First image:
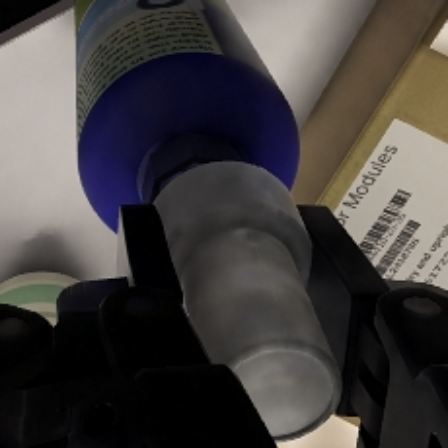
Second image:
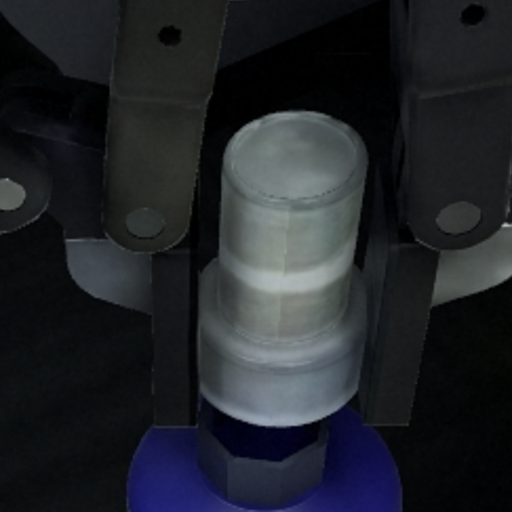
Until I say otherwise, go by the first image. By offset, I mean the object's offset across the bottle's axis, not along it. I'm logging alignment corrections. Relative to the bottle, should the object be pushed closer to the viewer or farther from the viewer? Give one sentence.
It should be pushed farther from the viewer.

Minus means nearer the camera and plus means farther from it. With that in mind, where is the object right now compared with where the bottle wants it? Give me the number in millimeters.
-2.0 mm

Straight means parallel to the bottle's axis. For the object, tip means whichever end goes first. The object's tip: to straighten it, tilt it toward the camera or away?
Away, by 2°.

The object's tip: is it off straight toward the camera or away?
Toward, by 2°.

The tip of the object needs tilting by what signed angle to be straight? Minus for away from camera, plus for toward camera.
-2°

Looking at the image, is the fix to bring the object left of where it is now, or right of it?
The fix is to bring it left.
